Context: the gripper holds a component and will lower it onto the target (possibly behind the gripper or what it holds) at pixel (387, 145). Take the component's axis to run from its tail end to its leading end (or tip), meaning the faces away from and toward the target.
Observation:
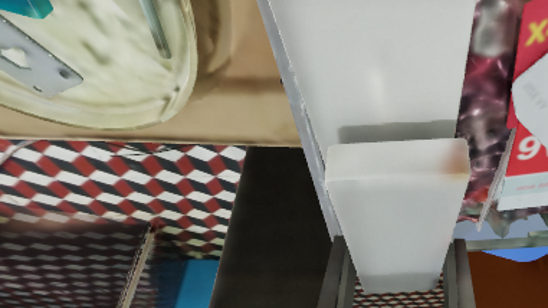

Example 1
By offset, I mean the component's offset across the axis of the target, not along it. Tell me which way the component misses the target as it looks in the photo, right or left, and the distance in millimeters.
Right, 1.9 millimeters

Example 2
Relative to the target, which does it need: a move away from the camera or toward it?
toward

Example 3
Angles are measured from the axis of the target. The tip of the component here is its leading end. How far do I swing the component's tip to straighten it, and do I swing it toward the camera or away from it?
4°, away from the camera
